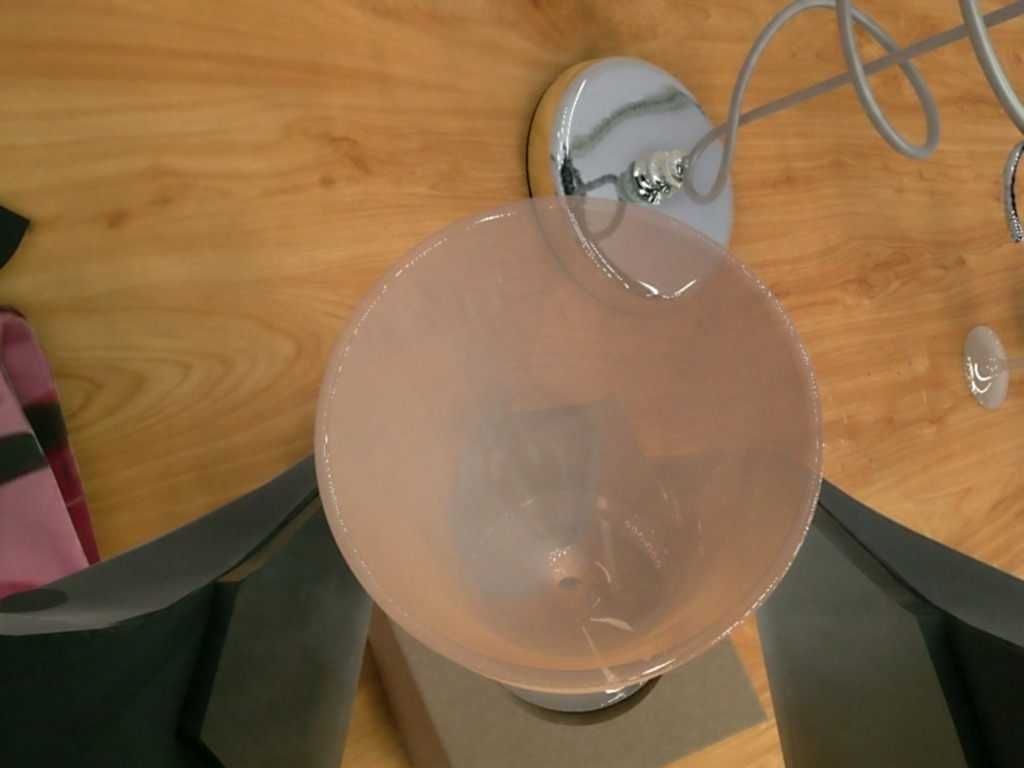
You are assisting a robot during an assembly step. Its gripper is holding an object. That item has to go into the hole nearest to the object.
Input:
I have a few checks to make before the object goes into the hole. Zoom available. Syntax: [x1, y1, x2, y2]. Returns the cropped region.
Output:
[280, 178, 870, 768]
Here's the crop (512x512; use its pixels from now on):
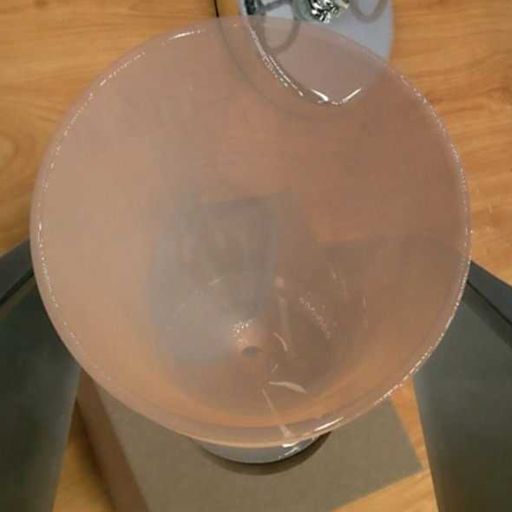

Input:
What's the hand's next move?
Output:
Swing the object's rear end 13° down in the image, pivoting on its leading end. Move the object 1 mm right and 14 mm down in the image. Then guide it straight in.
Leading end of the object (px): [252, 363]
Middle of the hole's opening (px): [255, 386]
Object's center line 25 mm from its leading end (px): [252, 356]
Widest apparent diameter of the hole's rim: 177 px
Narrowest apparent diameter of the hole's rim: 171 px
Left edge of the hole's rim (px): [169, 385]
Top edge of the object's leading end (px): [252, 271]
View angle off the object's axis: 5°
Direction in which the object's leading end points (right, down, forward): [0.07, 0.31, 0.95]
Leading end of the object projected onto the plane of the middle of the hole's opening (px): [252, 353]
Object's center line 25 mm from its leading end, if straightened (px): [252, 373]
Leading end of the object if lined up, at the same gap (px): [256, 400]
